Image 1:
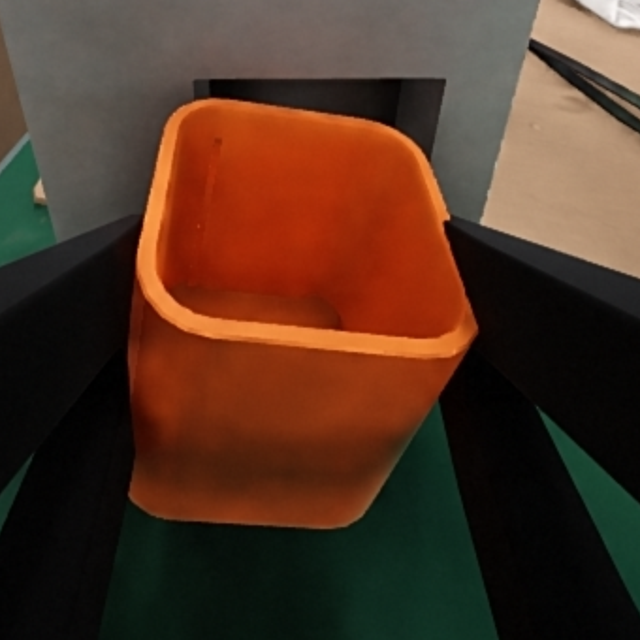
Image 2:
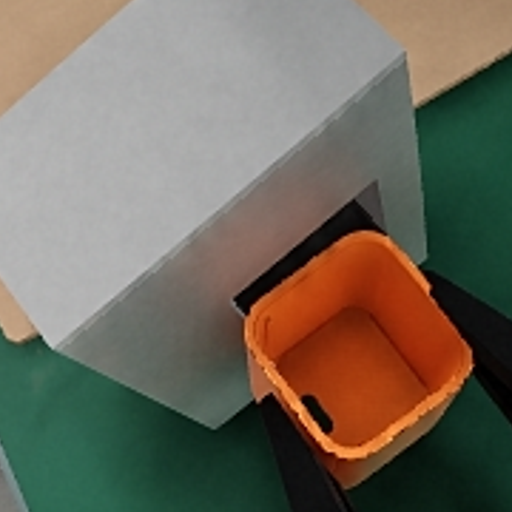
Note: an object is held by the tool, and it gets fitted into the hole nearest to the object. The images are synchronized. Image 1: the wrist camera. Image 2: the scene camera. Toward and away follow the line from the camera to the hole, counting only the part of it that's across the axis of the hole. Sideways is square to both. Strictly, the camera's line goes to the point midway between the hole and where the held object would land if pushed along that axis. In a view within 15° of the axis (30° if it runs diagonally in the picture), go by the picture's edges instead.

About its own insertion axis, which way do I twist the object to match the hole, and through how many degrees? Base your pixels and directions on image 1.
Counterclockwise, through 11 degrees.
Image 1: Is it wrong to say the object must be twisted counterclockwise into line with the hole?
No
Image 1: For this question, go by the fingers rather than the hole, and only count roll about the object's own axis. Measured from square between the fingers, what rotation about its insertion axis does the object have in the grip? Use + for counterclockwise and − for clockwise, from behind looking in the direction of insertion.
-11°
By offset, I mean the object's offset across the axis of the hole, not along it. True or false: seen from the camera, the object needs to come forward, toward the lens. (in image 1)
True
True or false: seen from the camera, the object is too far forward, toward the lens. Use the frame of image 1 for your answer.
False
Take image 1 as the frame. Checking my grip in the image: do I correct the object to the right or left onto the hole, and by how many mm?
Right, 6.4 mm
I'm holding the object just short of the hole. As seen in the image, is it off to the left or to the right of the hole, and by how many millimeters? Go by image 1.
To the left, 6.4 mm
